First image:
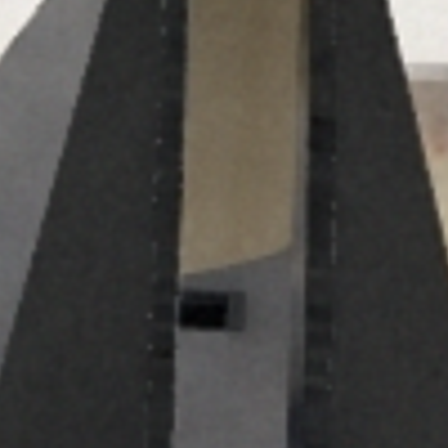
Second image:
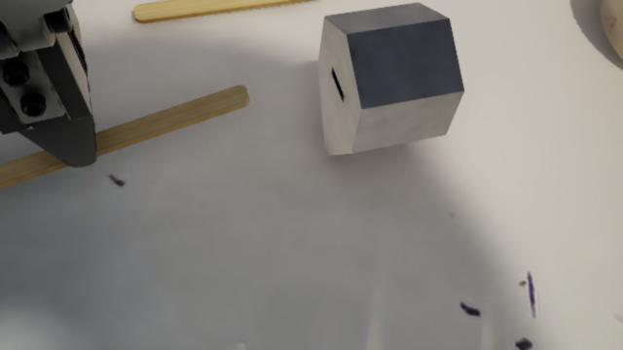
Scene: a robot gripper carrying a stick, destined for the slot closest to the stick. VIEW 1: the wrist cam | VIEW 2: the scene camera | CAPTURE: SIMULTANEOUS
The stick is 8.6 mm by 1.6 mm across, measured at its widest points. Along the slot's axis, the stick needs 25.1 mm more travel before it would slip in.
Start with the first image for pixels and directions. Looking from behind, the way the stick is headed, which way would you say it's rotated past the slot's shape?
Counterclockwise.

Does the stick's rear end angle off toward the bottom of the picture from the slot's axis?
No

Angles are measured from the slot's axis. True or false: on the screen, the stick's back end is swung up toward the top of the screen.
True

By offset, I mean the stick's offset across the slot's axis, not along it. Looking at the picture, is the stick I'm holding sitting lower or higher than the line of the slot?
higher

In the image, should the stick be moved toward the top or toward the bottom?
Bottom

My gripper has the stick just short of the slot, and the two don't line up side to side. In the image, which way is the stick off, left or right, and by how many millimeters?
Right, 4 mm

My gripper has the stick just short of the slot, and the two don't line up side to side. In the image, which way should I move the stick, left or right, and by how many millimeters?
Left, 4 mm

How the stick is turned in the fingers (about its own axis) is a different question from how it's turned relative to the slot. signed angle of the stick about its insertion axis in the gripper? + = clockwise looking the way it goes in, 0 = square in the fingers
-15°

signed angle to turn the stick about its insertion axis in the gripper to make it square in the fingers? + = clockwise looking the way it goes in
+15°
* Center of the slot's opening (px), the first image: (162, 308)
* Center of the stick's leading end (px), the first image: (221, 253)
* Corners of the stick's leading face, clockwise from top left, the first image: (154, 254), (282, 227), (288, 252), (160, 280)
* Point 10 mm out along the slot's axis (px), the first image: (162, 298)
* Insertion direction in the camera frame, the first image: [-0.04, 0.22, 0.97]
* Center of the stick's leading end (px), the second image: (248, 93)
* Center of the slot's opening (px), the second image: (337, 84)
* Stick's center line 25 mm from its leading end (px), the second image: (163, 122)
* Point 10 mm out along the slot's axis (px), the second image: (303, 90)
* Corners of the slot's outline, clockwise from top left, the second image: (333, 69), (343, 94), (342, 99), (332, 75)
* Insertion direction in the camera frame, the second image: [0.96, -0.19, 0.22]
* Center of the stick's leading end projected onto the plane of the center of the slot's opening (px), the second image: (333, 79)
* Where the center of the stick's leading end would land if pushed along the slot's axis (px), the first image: (215, 283)
